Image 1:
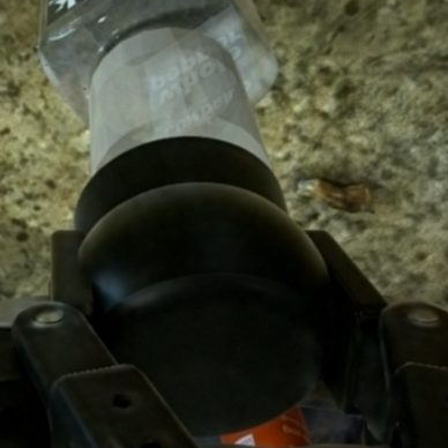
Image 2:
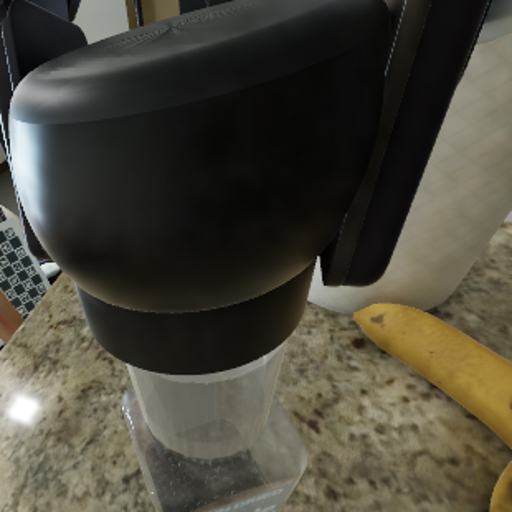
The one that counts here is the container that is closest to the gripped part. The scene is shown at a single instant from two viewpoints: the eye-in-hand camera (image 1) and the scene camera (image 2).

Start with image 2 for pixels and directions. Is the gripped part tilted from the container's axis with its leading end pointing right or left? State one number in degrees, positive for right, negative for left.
-1

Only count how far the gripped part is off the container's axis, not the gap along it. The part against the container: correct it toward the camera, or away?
away

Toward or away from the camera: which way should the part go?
Away from the camera

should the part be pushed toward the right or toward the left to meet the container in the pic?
toward the right
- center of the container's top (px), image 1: [181, 188]
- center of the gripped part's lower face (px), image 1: [177, 221]
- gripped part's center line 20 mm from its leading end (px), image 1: [190, 284]
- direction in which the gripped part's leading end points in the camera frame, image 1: [0.01, -0.61, 0.79]
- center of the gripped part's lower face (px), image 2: [186, 291]
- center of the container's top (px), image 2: [197, 314]
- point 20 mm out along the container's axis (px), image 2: [193, 243]
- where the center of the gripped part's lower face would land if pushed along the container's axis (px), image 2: [188, 319]
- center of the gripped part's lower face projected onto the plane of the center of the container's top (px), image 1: [173, 195]
